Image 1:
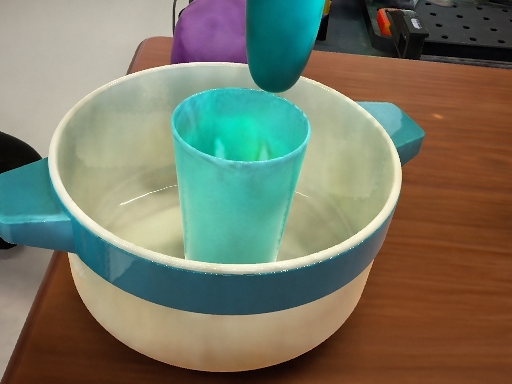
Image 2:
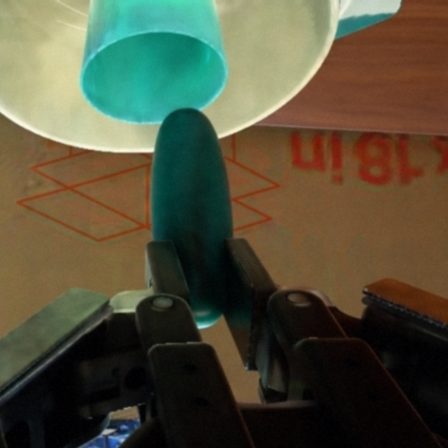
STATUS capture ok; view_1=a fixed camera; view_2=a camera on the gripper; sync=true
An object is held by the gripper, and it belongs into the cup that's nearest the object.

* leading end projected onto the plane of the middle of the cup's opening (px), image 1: (268,120)

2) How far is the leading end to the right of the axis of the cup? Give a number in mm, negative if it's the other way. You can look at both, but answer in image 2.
+10

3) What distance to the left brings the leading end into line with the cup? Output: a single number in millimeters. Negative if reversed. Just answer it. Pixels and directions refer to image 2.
+10
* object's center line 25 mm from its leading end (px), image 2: (188,183)
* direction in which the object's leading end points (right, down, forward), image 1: [-0.10, 0.77, 0.63]
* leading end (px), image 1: (272,88)
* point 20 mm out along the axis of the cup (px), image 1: (246,70)
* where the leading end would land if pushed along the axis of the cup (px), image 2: (182,79)

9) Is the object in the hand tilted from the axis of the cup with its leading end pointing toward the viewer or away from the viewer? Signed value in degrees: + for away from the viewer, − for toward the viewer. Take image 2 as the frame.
-1

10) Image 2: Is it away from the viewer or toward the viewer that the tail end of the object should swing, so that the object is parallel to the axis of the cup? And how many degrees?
1 degree toward
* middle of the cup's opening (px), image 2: (152,82)
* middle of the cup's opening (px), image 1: (241,121)
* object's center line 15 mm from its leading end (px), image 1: (277,47)
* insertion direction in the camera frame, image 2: [0.01, -0.94, 0.33]
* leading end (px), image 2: (184,113)

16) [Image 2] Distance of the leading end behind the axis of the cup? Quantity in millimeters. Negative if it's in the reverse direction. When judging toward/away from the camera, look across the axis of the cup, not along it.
0
